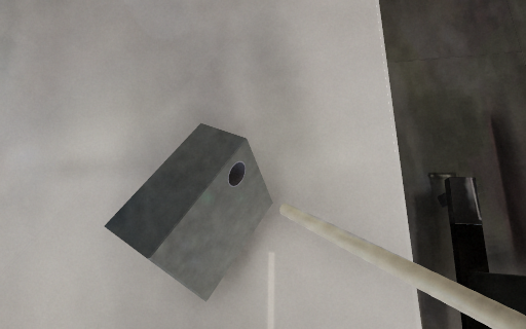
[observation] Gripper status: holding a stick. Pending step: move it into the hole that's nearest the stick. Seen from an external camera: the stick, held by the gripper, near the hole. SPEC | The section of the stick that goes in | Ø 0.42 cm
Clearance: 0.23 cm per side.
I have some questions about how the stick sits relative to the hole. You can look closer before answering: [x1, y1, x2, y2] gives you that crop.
[170, 70, 390, 290]
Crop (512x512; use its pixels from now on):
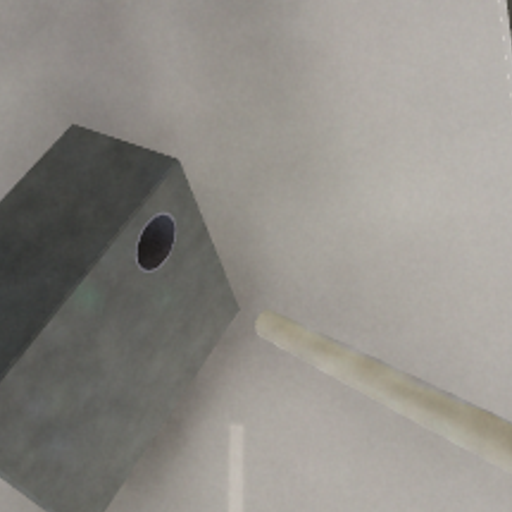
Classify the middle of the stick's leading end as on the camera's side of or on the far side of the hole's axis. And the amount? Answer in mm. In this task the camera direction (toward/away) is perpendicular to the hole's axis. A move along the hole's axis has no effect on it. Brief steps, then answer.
Leading end at (261,320), hole at (156,242)
Gap along the axis ≈ 23.6 mm
Pushed straight in, it lands at (122,258)
Its miss has a component of 25.0 px towards the camera
Scale that way ≈ 3.96 px/mm
Offset = 25.0 / 3.96 = 6.3 mm
Answer: camera's side, 6.3 mm
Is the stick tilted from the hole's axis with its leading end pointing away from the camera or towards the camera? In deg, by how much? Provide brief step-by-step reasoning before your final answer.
If it were straight, the stick would be seen about 66° from end-on
It's seen about 59° from end-on
Its rear end leans 66 - 59 = 7° towards the camera, so its leading end points away from the camera
Answer: away, 7°
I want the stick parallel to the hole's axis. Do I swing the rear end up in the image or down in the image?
up
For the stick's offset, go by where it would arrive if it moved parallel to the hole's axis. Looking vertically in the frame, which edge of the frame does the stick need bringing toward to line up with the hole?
The top edge
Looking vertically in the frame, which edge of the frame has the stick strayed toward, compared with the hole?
The bottom edge
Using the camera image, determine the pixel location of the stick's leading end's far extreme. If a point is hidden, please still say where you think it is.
(268,323)
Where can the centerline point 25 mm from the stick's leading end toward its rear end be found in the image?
(446,414)
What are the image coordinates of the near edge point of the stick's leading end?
(254,317)
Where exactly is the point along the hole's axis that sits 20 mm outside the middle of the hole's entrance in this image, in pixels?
(268,289)
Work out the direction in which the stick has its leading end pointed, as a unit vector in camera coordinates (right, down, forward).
[-0.73, -0.30, 0.61]
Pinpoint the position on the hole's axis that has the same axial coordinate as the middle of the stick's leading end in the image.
(291,298)
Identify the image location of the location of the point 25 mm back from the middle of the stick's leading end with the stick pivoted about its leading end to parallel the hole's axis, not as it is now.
(456,407)
